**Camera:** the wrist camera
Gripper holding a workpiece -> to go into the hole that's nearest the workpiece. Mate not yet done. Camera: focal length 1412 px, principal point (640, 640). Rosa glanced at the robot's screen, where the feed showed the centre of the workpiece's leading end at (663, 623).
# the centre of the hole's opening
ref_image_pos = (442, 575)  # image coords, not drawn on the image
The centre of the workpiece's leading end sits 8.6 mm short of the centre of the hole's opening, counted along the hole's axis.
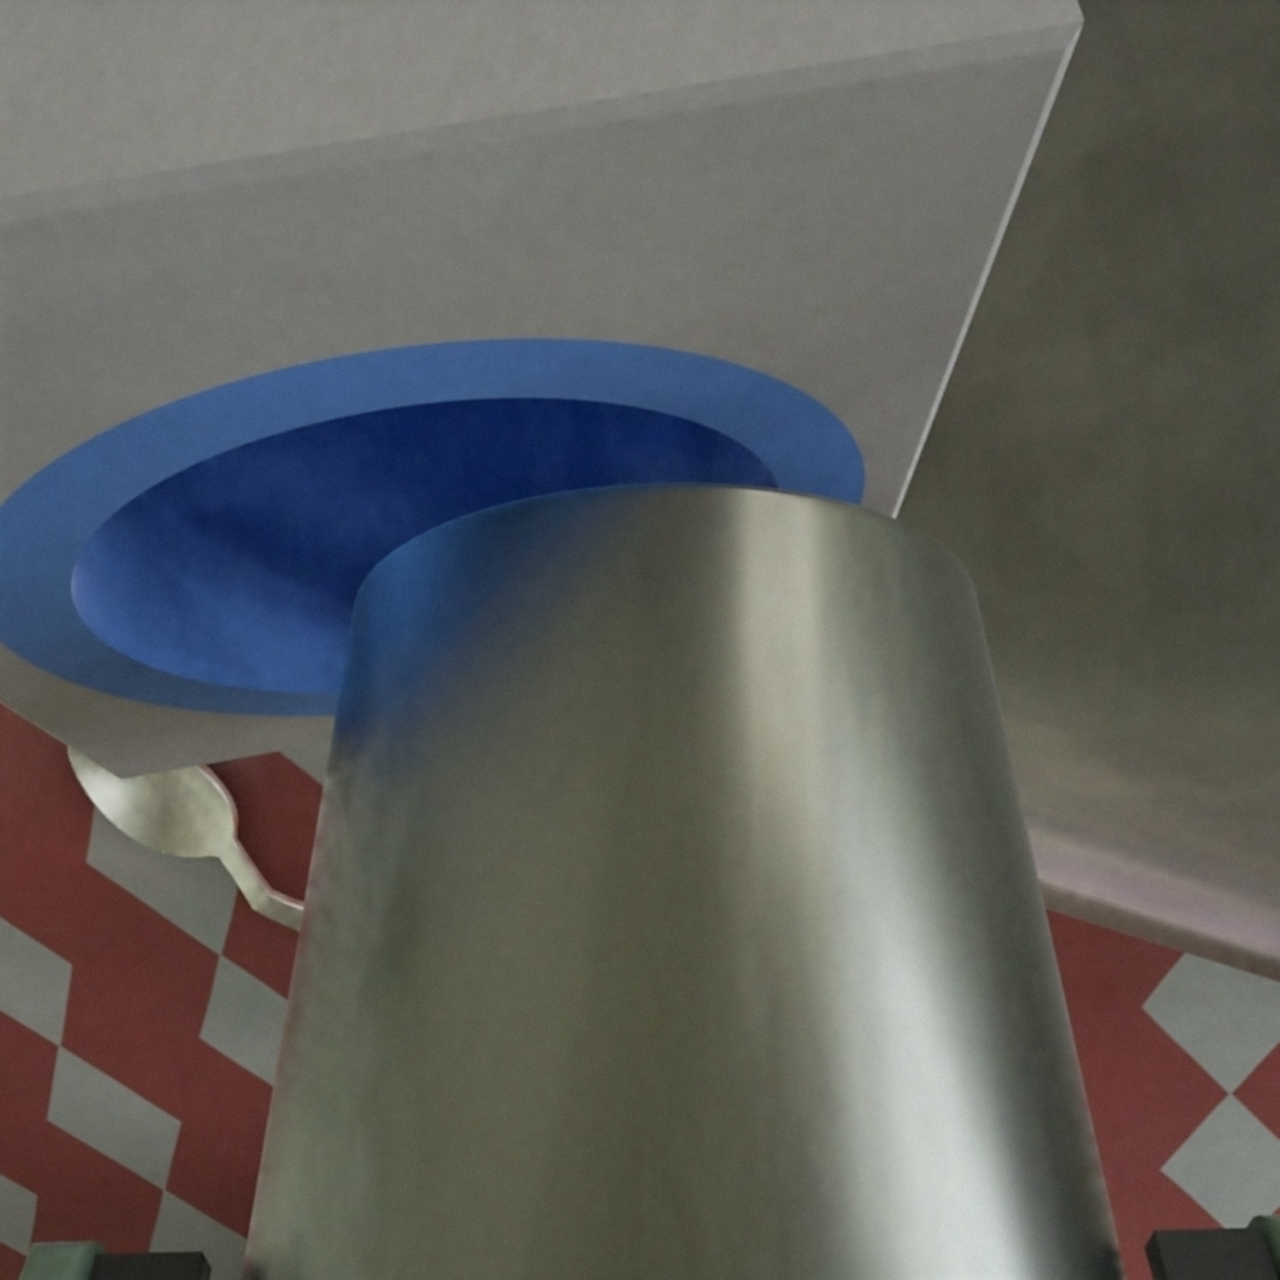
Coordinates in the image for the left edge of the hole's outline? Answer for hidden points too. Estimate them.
(95, 635)

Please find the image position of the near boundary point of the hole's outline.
(381, 409)

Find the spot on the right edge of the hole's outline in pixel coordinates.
(779, 517)

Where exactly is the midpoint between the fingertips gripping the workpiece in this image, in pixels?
(673, 1180)

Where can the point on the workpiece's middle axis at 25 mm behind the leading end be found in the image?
(670, 904)

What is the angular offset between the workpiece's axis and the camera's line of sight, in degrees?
67.8

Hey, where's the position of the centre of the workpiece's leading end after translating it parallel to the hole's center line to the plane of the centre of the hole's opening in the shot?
(646, 536)

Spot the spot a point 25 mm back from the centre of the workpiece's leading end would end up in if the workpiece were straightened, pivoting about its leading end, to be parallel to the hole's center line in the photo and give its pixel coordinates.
(720, 901)

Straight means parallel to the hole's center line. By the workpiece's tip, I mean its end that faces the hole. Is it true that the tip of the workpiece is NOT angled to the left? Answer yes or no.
yes

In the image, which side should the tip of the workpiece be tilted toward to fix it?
Left

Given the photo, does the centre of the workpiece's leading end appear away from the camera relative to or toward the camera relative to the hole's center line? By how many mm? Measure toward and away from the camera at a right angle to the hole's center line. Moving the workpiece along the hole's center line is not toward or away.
1.0 mm toward

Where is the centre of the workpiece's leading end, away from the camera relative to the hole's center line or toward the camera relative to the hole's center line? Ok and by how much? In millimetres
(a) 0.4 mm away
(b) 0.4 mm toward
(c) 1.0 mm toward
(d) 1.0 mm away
c

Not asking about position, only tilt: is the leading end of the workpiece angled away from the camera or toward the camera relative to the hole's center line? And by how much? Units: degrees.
2.5 deg away

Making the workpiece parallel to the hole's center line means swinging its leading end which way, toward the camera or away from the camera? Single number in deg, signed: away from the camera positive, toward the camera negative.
-2.5
